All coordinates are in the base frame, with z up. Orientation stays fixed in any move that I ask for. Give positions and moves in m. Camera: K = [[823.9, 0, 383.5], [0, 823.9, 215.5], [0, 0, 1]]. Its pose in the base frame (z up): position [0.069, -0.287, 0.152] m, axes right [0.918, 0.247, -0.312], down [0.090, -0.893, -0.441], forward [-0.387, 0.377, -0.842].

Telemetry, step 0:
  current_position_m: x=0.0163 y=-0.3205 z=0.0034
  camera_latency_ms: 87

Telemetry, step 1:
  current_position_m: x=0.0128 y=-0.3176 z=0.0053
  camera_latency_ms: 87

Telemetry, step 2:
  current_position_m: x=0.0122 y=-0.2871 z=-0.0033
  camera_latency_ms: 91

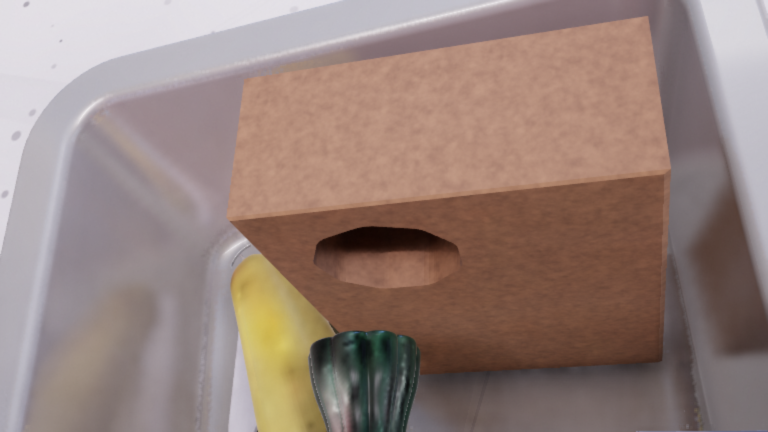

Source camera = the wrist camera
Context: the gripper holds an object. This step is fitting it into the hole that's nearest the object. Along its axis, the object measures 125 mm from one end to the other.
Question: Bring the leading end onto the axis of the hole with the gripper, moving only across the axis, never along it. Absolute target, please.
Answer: x=0.0210 y=-0.2850 z=0.0110
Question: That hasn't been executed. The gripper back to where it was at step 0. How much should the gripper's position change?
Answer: x=0.0041 y=-0.0334 z=0.0067
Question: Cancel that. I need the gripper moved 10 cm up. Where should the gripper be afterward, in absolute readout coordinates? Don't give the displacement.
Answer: x=0.0122 y=-0.2871 z=0.0967
